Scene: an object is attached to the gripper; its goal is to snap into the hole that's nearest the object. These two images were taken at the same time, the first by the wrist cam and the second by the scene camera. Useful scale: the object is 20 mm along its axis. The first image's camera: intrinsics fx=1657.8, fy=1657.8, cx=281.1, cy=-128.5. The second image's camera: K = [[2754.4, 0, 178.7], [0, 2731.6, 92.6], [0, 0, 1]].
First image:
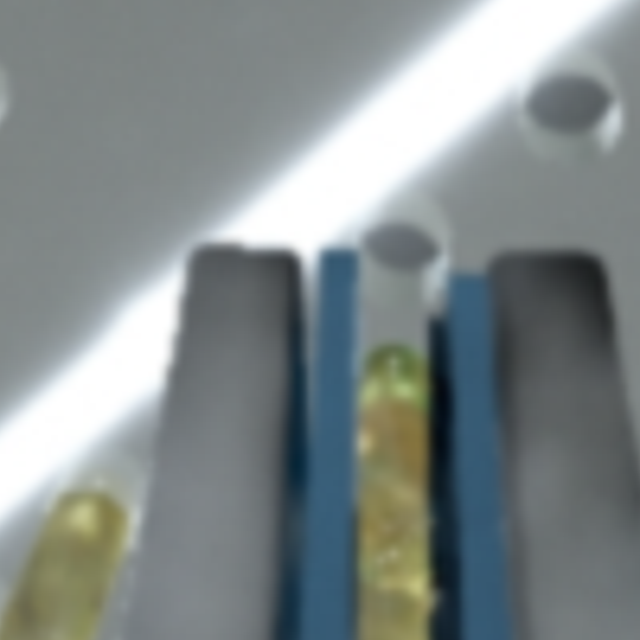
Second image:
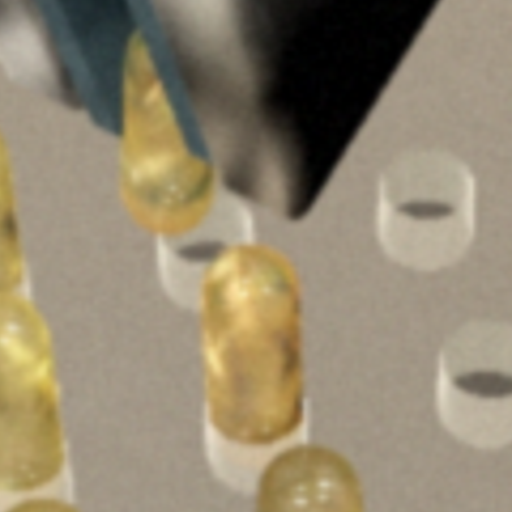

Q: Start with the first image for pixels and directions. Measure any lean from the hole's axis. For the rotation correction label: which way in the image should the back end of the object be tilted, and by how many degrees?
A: Left, 5°
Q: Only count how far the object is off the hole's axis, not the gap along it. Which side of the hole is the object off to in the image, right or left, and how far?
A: Right, 0.8 mm
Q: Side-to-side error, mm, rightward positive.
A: 0.8 mm
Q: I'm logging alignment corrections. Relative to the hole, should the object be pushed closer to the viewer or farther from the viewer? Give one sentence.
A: It should be pushed closer to the viewer.
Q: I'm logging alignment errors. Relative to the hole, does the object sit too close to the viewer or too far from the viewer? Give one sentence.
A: It sits too far from the viewer.
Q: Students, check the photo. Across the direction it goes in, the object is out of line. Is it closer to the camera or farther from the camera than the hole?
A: Farther
